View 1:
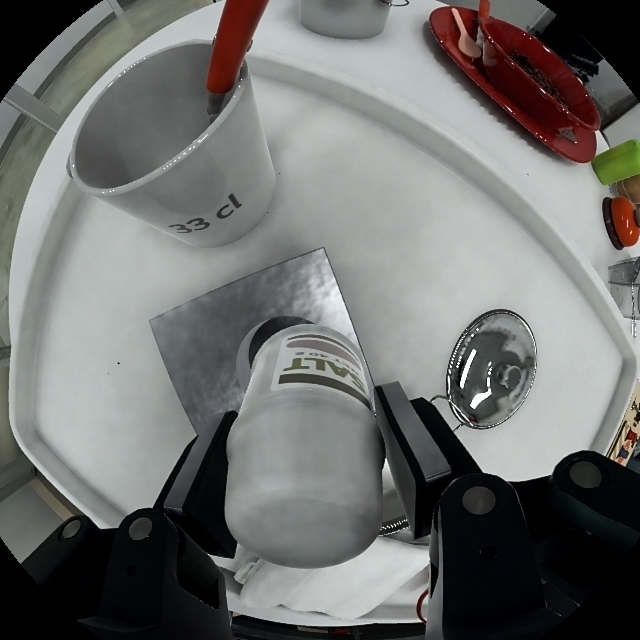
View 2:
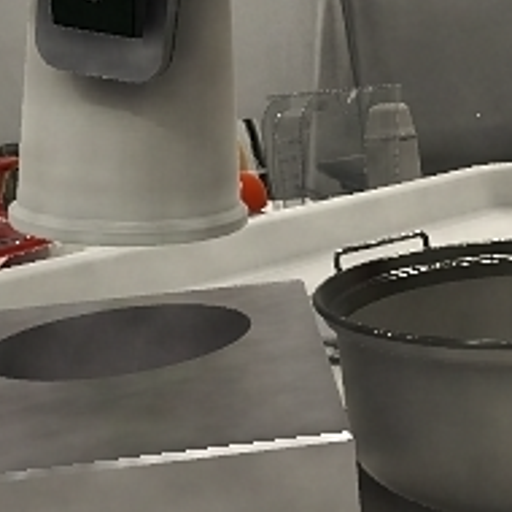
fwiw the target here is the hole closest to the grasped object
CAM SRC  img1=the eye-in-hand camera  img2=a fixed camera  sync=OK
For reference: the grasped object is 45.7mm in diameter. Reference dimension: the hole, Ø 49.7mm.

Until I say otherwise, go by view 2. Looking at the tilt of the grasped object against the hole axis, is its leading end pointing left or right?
left

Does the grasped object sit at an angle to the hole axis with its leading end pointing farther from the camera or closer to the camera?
farther

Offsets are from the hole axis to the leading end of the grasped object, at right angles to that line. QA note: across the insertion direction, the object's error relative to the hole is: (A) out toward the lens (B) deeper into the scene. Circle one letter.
B
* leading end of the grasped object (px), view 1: [309, 380]
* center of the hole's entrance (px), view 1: [287, 368]
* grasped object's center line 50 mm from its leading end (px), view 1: [303, 468]
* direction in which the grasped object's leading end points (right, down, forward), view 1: [-0.01, -0.20, 0.98]
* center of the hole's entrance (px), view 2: [119, 337]
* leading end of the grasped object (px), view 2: [131, 219]
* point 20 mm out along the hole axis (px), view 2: [108, 232]
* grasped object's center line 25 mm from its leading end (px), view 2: [132, 91]
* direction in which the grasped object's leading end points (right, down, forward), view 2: [-0.05, 0.98, 0.17]
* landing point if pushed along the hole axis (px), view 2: [142, 322]
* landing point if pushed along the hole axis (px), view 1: [309, 368]
